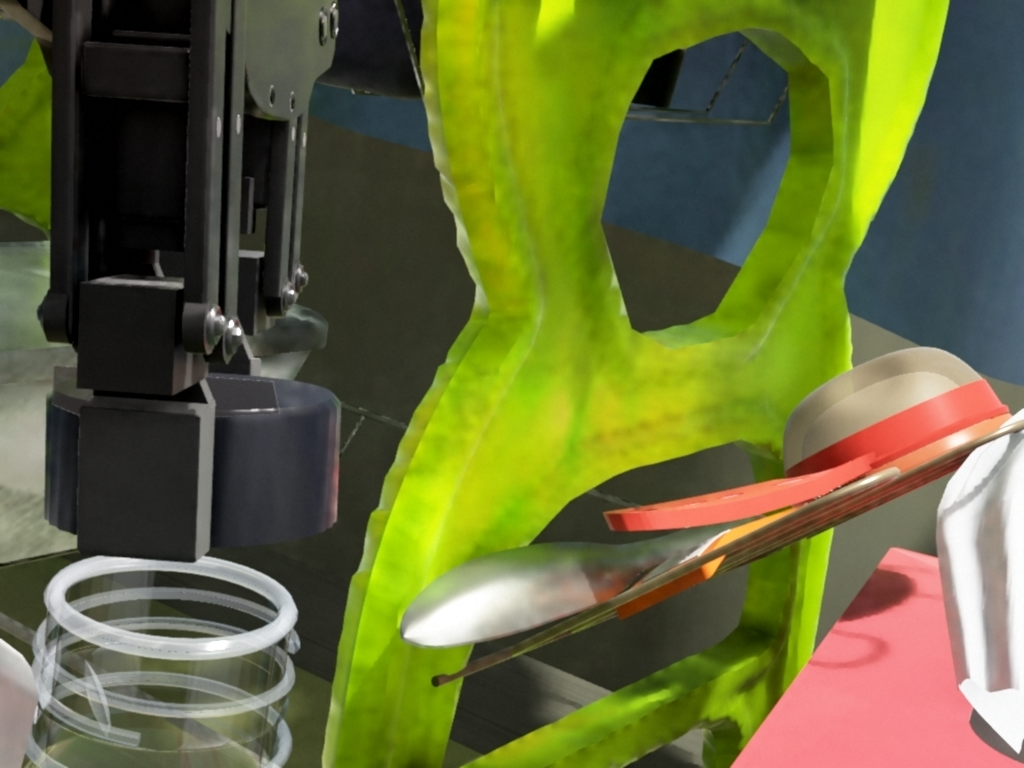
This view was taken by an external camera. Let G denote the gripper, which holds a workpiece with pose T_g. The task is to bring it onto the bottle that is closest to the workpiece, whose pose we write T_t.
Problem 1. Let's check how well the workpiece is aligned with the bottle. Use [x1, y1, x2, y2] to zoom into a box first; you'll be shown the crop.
[0, 290, 450, 740]
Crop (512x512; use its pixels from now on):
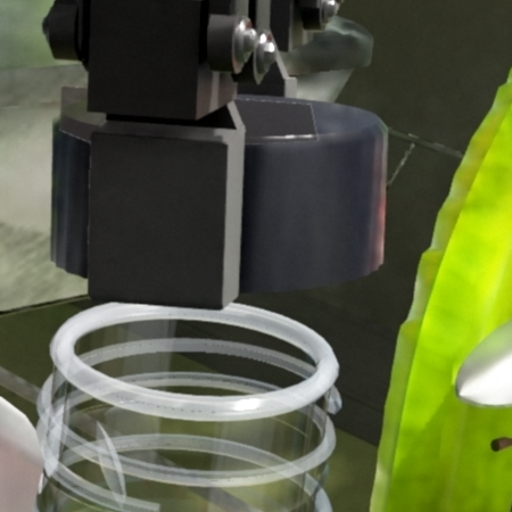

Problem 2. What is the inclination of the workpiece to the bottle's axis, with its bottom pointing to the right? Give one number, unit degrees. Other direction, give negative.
4.9

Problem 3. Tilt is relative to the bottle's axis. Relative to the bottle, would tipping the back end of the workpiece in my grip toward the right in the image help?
Yes

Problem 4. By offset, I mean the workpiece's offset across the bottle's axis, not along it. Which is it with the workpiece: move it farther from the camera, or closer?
Move it closer to the camera, 11.2 mm.

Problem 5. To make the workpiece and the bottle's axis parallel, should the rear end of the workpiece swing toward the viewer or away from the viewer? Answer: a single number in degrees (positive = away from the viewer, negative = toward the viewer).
-6.0
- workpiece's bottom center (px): (219, 255)
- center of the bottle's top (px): (198, 344)
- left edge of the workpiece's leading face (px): (50, 253)
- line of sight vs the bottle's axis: 69.0 degrees
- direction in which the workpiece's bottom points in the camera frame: [-0.05, 0.99, 0.13]
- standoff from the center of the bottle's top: 7.5 mm
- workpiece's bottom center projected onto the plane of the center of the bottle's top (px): (212, 313)
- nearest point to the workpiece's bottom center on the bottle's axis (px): (205, 284)
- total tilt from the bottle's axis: 7.7 degrees
